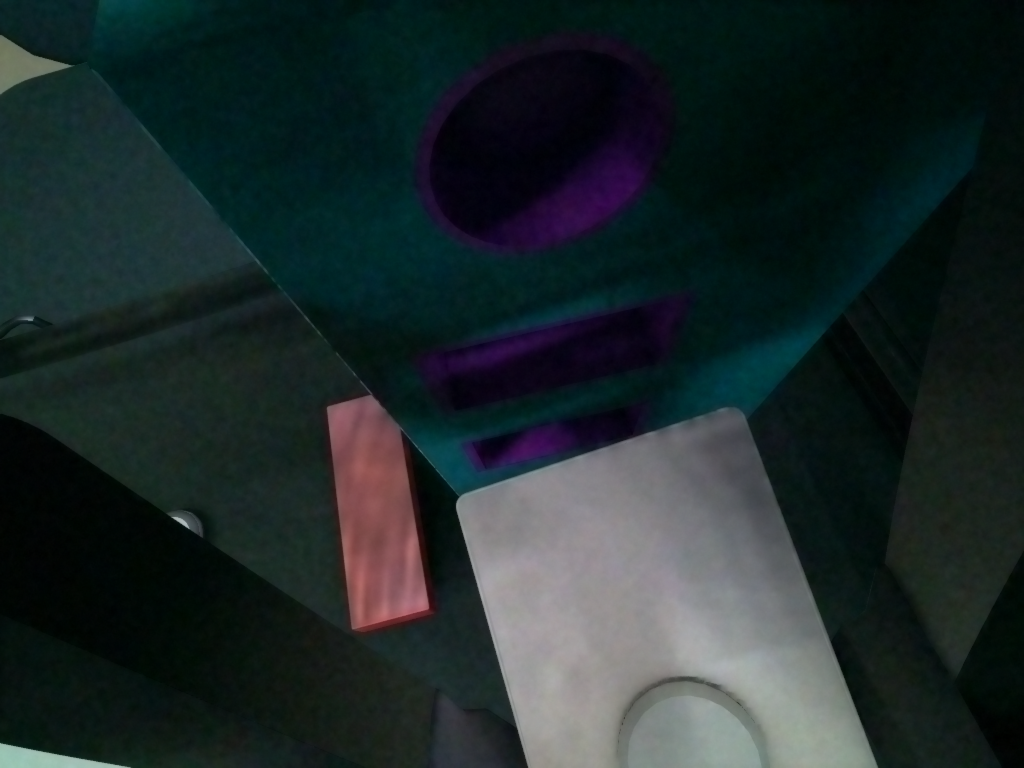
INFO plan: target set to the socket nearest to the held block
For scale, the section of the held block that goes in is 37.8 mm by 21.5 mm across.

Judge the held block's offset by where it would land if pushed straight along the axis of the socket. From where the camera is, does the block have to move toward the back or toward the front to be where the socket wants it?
back

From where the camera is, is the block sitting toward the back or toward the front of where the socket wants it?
front

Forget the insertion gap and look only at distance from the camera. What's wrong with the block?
Too close to the camera.

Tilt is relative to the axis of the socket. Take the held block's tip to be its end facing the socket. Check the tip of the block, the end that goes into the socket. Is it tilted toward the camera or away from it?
Toward the camera

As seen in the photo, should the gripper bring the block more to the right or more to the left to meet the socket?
It should bring it more to the left.

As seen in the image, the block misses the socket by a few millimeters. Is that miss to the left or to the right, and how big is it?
To the right, 2.3 mm
